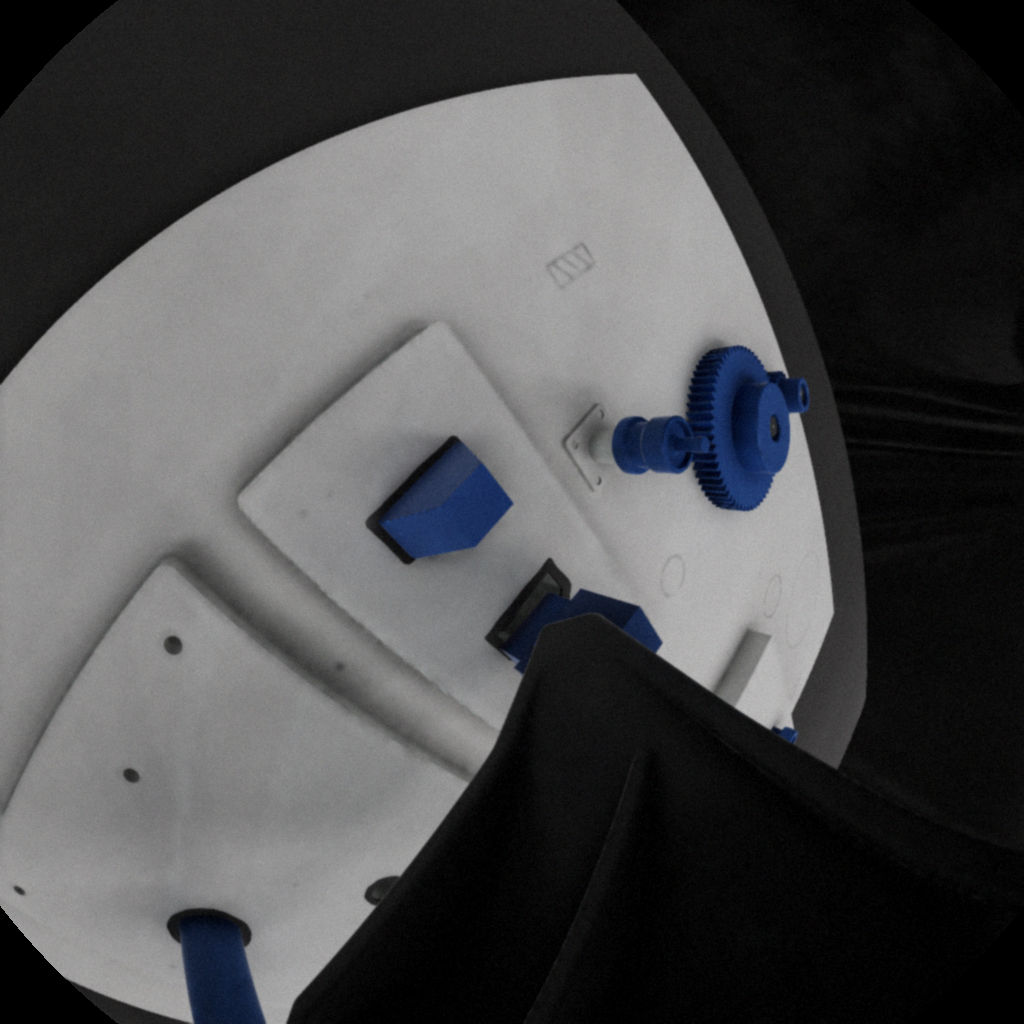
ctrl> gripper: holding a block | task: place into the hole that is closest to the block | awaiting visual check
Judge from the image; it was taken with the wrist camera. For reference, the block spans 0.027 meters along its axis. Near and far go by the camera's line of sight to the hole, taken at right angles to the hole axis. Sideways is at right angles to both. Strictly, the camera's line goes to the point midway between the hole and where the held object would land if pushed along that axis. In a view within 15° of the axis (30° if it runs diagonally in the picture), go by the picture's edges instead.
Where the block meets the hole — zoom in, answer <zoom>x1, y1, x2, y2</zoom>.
<zoom>430, 530, 650, 750</zoom>
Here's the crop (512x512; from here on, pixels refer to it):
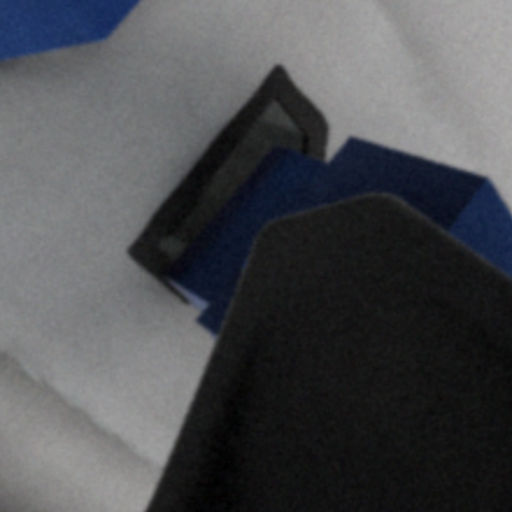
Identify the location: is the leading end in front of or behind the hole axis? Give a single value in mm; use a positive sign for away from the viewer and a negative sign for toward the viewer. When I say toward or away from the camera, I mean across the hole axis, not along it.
0.0
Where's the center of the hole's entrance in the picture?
(245, 199)
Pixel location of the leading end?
(242, 233)
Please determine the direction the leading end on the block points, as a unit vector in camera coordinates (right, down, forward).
[-0.53, -0.07, 0.85]
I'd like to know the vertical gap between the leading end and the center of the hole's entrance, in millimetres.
1.7
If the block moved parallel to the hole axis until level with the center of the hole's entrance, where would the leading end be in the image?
(231, 228)
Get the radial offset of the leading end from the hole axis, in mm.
3.1
